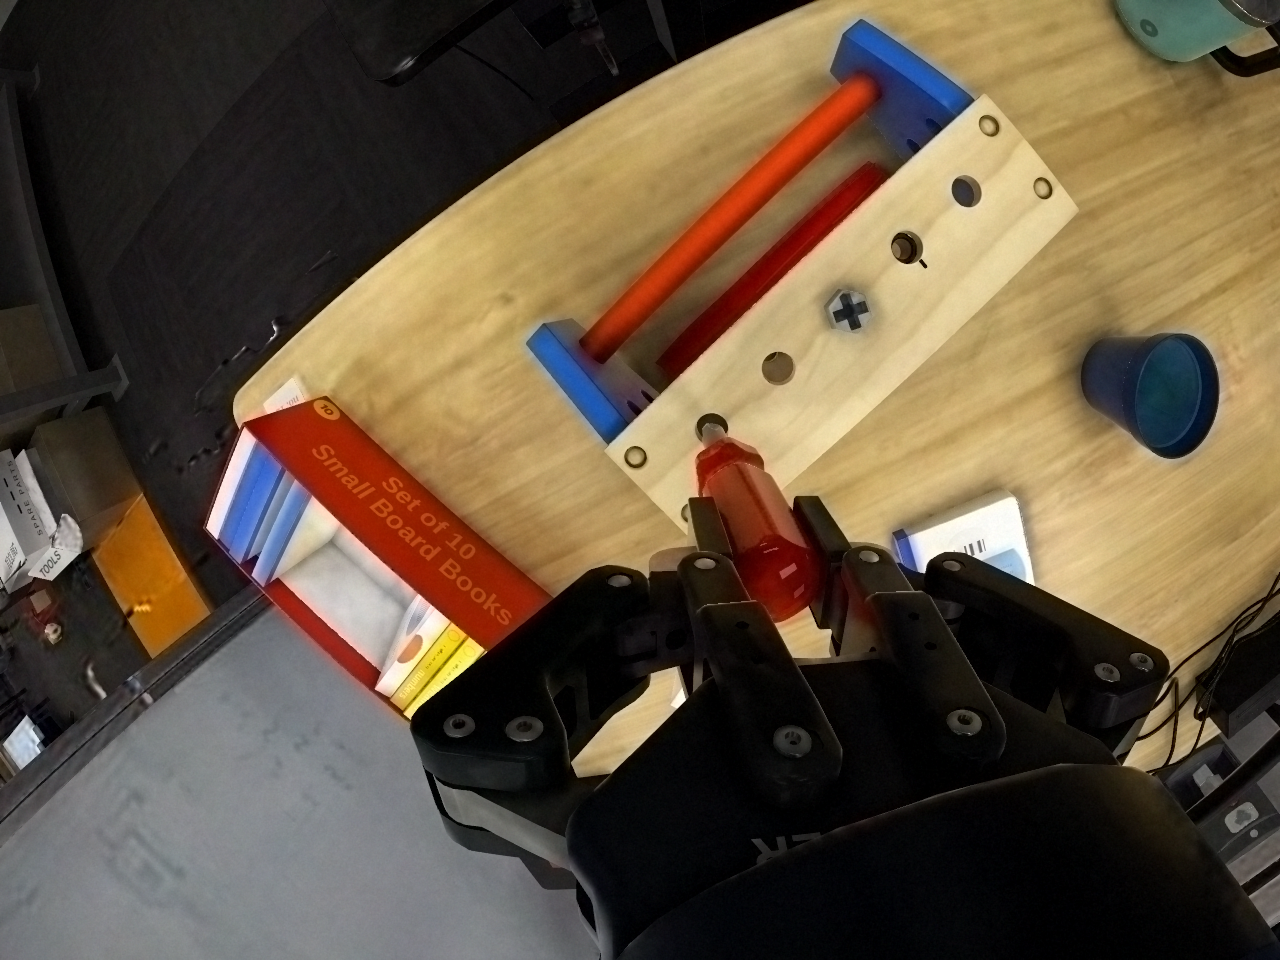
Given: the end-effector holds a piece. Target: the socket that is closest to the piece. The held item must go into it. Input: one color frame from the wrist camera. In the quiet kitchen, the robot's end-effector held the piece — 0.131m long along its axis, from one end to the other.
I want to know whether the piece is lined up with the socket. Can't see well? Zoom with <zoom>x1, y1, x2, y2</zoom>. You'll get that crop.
<zoom>670, 370, 770, 470</zoom>
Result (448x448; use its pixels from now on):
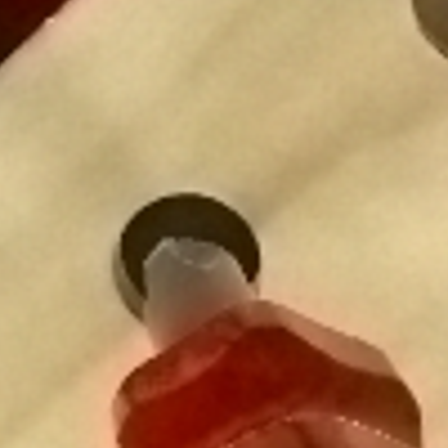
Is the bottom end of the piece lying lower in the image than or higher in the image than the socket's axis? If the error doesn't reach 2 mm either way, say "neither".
higher
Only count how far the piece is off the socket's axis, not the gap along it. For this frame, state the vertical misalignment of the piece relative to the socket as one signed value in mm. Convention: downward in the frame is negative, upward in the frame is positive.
+2.7 mm
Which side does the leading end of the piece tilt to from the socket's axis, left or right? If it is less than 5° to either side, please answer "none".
left
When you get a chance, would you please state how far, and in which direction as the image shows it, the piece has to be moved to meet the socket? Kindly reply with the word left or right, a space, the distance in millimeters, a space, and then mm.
right 1.0 mm
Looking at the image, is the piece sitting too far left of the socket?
Yes
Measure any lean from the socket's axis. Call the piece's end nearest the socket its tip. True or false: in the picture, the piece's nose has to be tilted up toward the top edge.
False
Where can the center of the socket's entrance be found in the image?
[187, 266]
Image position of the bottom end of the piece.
[175, 256]
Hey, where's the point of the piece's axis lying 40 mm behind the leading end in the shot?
[235, 395]
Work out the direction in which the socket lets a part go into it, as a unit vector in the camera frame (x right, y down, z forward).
[0.15, -0.30, 0.94]
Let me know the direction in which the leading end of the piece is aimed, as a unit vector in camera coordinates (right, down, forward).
[-0.02, -0.37, 0.93]
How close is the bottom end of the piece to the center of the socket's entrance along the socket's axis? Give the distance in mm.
Unclear from nearly end-on: probably 0 to 27 mm. A look from the side would help.
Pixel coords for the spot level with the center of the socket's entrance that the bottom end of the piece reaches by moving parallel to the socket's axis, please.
[178, 240]
